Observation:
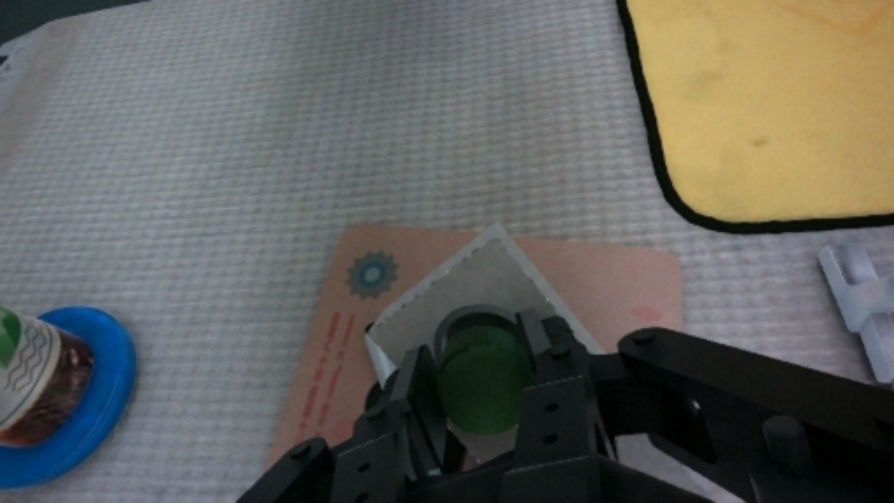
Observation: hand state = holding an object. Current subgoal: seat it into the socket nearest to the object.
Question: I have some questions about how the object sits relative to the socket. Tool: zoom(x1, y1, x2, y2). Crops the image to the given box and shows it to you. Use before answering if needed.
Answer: zoom(380, 280, 560, 460)
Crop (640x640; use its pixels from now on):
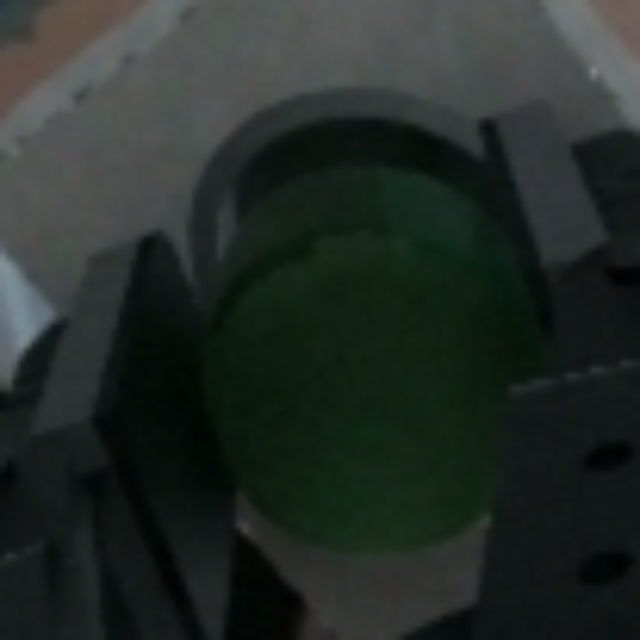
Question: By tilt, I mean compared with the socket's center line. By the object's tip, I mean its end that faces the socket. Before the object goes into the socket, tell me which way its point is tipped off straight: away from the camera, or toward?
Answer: Away
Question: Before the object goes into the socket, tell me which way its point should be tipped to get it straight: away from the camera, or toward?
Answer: Toward
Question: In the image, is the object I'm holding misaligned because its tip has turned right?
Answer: No
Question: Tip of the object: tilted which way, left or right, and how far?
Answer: 4° to the left
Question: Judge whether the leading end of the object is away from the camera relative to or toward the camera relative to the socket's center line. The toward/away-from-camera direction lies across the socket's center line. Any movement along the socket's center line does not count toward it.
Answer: away
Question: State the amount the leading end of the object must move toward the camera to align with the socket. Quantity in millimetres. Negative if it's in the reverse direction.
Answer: 2
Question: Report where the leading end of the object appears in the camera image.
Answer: [368, 312]
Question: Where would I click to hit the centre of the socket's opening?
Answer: [370, 262]
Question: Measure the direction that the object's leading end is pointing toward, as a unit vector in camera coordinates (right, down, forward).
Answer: [0.05, -0.18, 0.98]
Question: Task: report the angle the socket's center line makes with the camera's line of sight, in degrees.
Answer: 25°
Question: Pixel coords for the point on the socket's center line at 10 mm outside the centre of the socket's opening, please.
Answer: [364, 308]
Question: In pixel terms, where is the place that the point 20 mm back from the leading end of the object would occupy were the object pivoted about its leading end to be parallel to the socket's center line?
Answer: [353, 421]
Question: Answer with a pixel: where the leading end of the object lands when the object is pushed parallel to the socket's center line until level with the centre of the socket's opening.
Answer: [372, 279]
